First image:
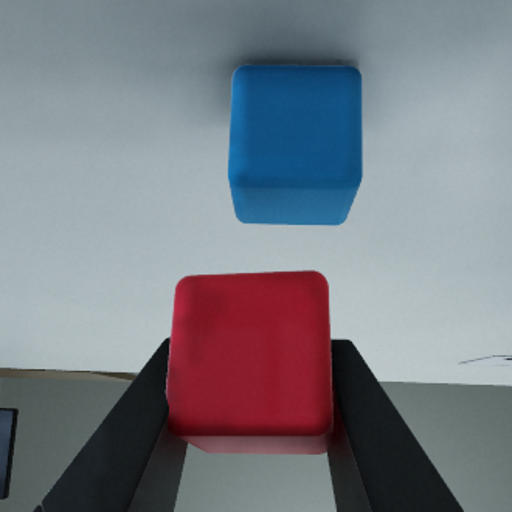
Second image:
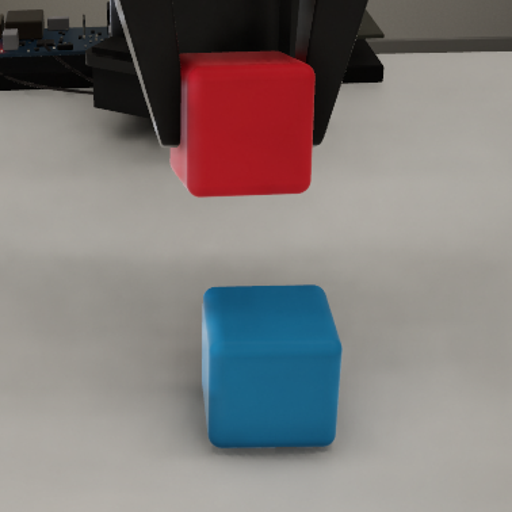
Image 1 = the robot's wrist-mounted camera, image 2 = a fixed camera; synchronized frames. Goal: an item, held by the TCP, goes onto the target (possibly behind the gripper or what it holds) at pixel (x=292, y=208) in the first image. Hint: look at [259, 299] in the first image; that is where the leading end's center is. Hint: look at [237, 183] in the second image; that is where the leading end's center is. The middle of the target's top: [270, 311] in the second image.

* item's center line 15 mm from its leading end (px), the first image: [257, 379]
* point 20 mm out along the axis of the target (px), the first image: [290, 299]
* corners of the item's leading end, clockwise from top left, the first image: [174, 270], [325, 264], [328, 322], [209, 325]
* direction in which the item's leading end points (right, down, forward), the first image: [0.03, -0.93, 0.38]
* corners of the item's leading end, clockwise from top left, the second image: [170, 172], [280, 169], [311, 196], [190, 200]
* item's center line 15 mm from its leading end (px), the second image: [239, 112]
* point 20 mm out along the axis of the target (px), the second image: [273, 224]
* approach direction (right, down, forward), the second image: [0.04, 0.89, 0.46]
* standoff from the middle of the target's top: 22.9 mm
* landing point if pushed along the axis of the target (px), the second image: [235, 279]
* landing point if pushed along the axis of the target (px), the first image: [263, 180]

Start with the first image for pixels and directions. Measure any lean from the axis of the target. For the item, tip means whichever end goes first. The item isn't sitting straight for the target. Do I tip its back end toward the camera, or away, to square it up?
Away

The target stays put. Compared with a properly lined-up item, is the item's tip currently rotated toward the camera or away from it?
The tip is rotated 12° away from the camera.

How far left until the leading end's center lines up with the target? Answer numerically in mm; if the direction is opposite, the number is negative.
-6.0

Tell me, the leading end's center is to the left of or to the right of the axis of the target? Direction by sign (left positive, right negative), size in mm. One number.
6.0

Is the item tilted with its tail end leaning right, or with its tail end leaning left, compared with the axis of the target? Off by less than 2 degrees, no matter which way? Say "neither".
neither

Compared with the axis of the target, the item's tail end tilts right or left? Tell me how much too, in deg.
1 degree right

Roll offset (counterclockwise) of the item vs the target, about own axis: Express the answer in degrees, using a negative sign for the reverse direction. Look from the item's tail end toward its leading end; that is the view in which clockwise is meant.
7

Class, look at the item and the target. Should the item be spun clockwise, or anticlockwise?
clockwise

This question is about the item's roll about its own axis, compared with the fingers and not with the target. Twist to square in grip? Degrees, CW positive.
+7°

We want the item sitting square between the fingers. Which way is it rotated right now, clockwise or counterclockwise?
Right now it's rotated counterclockwise, by 7°.

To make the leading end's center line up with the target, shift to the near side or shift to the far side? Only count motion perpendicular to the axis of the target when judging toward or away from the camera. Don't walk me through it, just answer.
far side

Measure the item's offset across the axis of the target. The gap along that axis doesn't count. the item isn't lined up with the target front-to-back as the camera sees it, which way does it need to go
back, away from the camera
